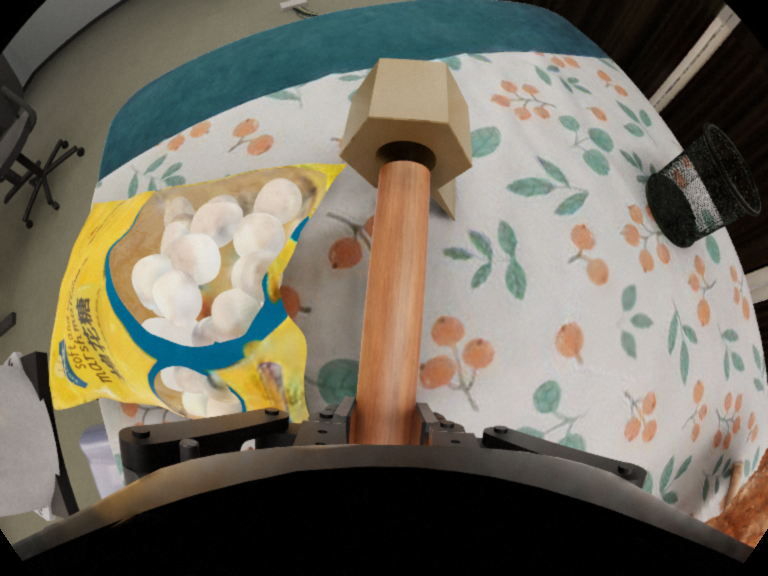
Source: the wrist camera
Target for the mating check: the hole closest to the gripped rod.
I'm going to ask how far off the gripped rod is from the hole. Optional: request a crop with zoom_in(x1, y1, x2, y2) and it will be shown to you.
zoom_in(280, 90, 530, 340)
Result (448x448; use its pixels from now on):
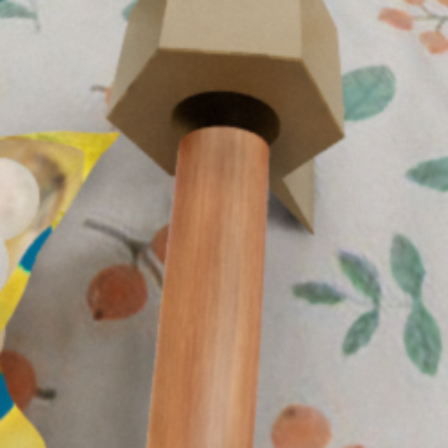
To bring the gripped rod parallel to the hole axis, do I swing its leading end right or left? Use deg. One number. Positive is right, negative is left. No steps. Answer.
1
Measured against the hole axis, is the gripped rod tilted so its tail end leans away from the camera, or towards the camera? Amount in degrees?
away, 6°
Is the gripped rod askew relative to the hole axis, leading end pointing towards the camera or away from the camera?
towards
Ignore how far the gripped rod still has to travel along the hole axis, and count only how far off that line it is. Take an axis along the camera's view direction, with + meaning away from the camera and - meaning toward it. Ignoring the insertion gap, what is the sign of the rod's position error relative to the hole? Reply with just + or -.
+
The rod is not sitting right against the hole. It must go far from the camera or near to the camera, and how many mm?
Near to the camera, by 5 mm.
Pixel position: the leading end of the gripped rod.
(224, 148)
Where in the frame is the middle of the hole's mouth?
(225, 126)
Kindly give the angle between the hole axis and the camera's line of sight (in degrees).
52°
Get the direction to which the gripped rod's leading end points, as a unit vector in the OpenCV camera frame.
[0.08, -0.99, 0.13]
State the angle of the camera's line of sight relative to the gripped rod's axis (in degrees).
61°
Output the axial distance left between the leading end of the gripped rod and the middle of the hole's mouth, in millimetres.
4 mm
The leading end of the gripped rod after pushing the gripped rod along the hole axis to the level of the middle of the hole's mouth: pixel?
(225, 137)
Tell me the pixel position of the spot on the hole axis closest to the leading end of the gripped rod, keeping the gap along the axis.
(224, 137)
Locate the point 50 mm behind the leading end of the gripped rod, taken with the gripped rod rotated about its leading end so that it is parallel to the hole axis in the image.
(211, 311)
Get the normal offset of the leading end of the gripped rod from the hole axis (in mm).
5 mm
